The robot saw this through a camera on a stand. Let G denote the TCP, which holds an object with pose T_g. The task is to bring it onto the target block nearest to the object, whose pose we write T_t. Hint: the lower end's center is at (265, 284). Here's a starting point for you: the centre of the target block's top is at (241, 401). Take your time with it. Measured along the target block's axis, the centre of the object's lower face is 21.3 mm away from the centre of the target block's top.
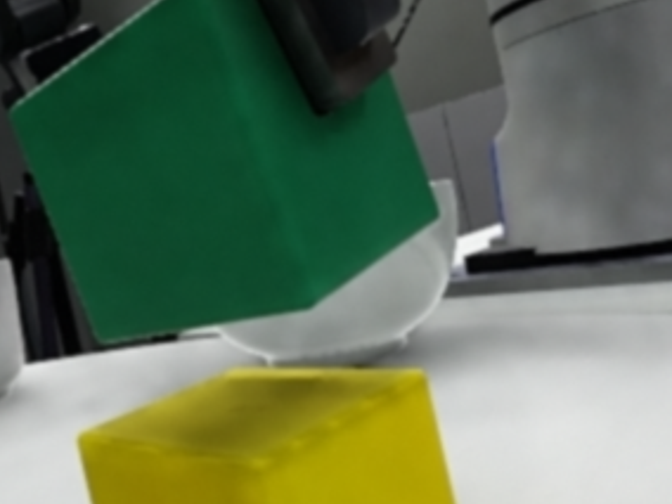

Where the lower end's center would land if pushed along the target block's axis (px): (290, 392)
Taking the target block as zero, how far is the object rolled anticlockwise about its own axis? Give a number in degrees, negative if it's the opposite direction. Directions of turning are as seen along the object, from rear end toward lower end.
+5
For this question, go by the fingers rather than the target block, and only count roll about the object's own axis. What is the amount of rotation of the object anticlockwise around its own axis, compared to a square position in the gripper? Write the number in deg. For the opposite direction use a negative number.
+1
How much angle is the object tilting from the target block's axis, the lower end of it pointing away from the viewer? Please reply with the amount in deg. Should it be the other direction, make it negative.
+4
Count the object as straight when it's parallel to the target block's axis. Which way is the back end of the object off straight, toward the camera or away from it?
Toward the camera, by 4°.
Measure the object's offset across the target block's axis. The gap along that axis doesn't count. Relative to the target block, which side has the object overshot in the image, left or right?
Right
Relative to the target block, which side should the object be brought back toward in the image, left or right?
Left
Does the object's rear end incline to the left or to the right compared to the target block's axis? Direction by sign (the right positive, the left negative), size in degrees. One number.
-7
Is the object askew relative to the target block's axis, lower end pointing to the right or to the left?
Right
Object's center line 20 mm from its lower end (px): (229, 187)
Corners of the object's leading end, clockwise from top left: (96, 347), (238, 268), (445, 218), (313, 313)
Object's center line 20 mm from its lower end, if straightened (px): (242, 183)
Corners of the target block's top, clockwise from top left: (70, 433), (234, 366), (428, 366), (253, 463)
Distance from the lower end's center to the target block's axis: 9.5 mm
